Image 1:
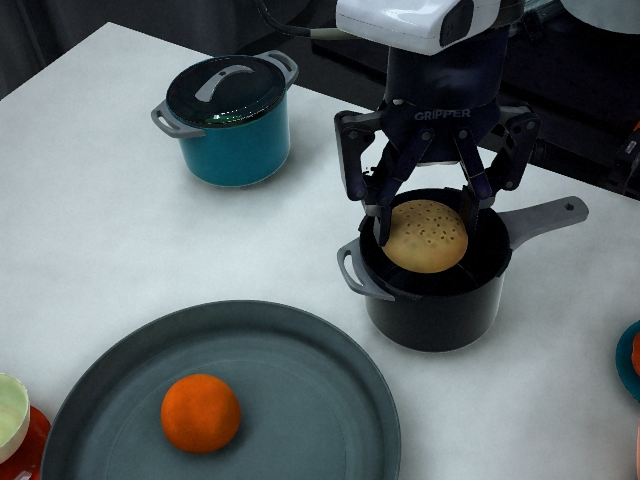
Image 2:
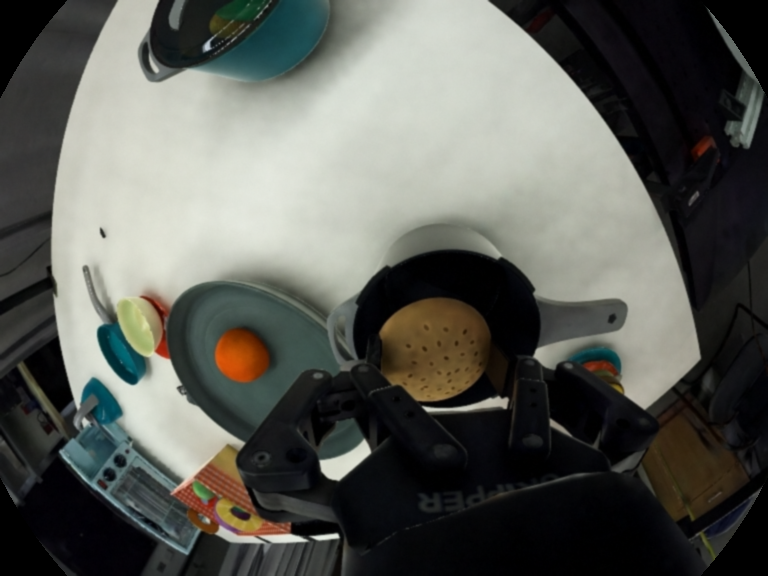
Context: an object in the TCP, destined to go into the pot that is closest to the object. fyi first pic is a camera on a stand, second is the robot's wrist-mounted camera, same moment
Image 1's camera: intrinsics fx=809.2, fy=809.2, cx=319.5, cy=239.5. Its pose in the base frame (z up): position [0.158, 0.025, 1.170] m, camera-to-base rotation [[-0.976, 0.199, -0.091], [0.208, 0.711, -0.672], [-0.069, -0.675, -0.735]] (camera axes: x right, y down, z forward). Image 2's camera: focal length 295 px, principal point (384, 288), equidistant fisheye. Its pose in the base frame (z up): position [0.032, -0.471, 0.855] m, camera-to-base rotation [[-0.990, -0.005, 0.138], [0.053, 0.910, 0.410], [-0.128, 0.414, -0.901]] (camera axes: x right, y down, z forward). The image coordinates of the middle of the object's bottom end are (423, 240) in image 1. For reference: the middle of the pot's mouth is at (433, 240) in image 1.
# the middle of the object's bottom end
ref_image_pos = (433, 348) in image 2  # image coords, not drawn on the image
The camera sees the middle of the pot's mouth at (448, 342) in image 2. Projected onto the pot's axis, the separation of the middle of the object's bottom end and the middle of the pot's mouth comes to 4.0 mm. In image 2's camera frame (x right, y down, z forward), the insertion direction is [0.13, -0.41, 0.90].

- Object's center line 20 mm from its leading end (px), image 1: (426, 221)
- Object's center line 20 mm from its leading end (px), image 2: (437, 371)
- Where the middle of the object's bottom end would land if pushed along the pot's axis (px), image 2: (432, 344)
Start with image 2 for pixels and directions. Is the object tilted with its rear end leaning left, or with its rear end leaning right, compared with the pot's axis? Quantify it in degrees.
Right, 6°
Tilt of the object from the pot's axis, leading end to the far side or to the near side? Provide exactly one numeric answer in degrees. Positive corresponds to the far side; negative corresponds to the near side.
-1
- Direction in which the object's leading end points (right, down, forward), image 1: [-0.03, 0.68, 0.73]
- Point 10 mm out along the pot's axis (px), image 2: (449, 353)
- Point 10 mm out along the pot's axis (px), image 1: (434, 231)
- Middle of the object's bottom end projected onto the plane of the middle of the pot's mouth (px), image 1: (423, 243)
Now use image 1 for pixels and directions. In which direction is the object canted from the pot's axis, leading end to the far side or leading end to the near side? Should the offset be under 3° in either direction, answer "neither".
neither
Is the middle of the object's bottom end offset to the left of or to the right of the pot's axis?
Left
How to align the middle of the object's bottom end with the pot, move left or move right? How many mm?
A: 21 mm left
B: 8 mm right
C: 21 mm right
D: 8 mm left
B
